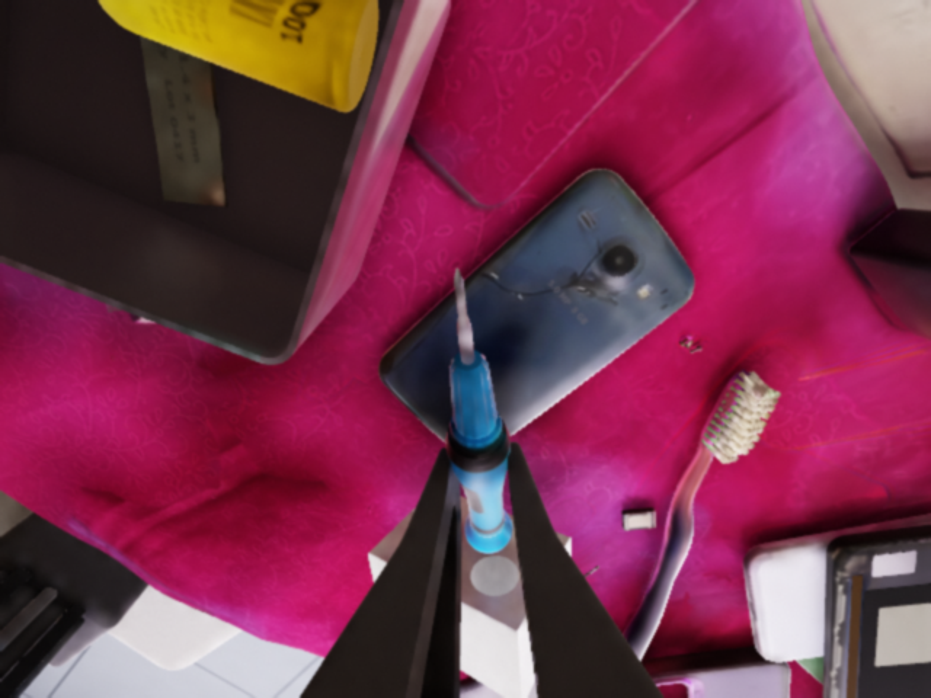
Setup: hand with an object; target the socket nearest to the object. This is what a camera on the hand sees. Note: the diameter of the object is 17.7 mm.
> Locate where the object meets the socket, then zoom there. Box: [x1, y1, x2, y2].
[330, 330, 670, 670]
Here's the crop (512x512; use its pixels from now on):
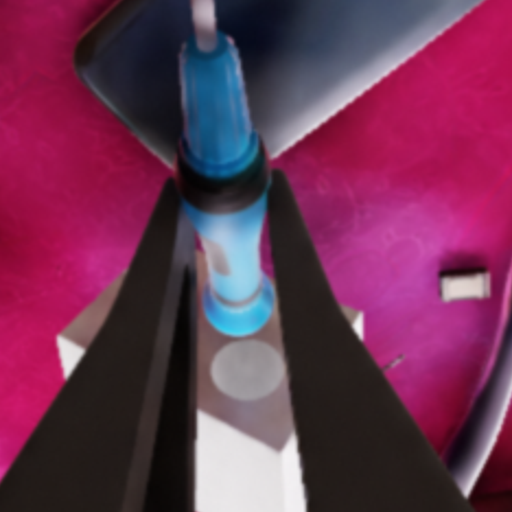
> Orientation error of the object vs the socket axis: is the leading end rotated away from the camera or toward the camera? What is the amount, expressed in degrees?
away, 27°
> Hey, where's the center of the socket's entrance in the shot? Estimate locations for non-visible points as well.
[247, 368]
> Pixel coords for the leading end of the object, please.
[238, 299]
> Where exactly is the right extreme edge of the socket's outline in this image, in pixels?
[283, 365]
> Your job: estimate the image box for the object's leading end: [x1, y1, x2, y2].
[202, 263, 274, 337]
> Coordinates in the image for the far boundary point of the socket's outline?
[245, 339]
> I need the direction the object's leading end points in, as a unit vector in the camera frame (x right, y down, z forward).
[0.08, 0.66, 0.75]
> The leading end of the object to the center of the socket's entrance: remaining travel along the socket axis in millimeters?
20.6 mm
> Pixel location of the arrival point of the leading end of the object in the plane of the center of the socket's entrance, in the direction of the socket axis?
[243, 361]
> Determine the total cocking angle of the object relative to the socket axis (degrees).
27°
